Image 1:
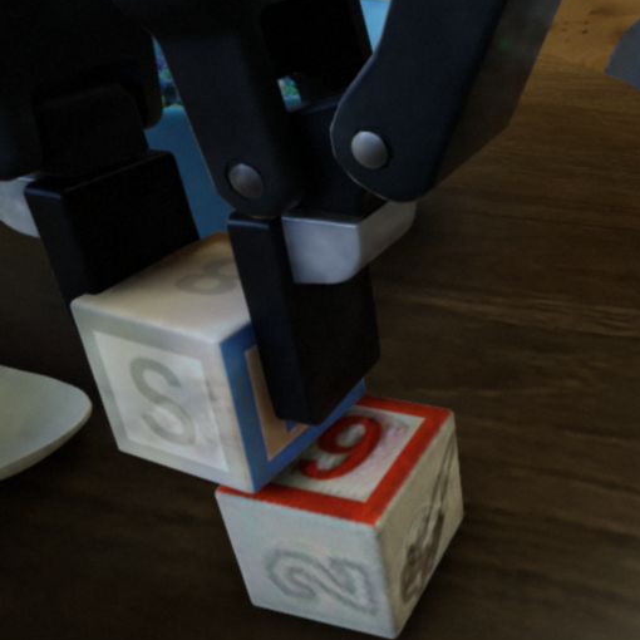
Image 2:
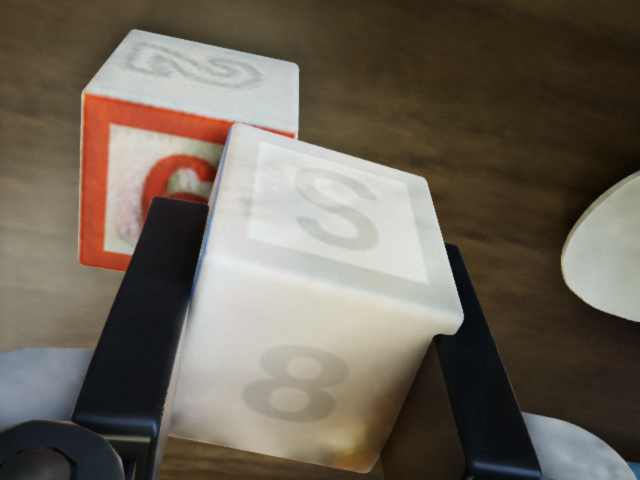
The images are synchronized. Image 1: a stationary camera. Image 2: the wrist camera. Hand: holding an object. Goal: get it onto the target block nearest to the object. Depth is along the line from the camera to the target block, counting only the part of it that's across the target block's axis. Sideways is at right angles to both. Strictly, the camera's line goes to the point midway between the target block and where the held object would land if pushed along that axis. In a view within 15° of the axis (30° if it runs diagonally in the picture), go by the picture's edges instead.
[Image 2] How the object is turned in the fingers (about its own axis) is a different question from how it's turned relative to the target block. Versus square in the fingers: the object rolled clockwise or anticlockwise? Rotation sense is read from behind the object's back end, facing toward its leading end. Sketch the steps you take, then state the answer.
Across its leading end, its midline runs from [207, 204] to [389, 254]
Square in the fingers, that would run from [205, 213] to [393, 246]
So it's rolled about 6° clockwise
So: clockwise
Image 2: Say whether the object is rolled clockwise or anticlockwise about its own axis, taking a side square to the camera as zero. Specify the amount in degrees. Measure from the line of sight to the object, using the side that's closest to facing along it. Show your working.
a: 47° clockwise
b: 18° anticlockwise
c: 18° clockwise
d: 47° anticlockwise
Across its leading end, its midline runs from [207, 204] to [389, 254]
Square to the camera, that would run from [204, 230] to [396, 230]
So it's rolled about 18° clockwise
So: c
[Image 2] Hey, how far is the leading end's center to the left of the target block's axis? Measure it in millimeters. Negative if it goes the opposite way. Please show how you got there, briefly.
Leading end at [301, 230], target block at [181, 203]
Gap along the axis ≈ 1.5 mm
Pushed straight on, it lands at [301, 224]
Its miss has a component of 121.7 px to the right
Scale that way ≈ 6.75 px/mm
Offset = 121.7 / 6.75 = 18.0 mm
So: -18.0
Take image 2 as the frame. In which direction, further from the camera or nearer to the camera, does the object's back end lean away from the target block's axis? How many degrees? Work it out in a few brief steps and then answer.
If it were straight, the object would be seen about 33° from end-on
It's seen about 34° from end-on
Its back end leans 34 - 33 = 1° further from the camera, so its leading end points nearer to the camera
So: further, 1°
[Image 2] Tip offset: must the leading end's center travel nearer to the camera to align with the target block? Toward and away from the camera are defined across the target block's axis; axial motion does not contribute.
yes
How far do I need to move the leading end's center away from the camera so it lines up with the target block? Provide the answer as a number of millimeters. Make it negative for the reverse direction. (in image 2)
-1.0
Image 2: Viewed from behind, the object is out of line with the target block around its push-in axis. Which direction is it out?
Clockwise
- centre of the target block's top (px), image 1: [342, 446]
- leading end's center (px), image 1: [250, 421]
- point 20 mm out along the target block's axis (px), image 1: [322, 355]
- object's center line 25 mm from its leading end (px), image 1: [219, 303]
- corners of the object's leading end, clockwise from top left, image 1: [116, 452], [248, 360], [368, 394], [253, 499]
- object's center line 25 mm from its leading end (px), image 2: [301, 348]
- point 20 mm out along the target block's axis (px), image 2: [157, 286]
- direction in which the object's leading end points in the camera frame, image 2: [-0.02, -0.57, 0.82]
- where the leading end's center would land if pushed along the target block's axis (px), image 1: [252, 428]
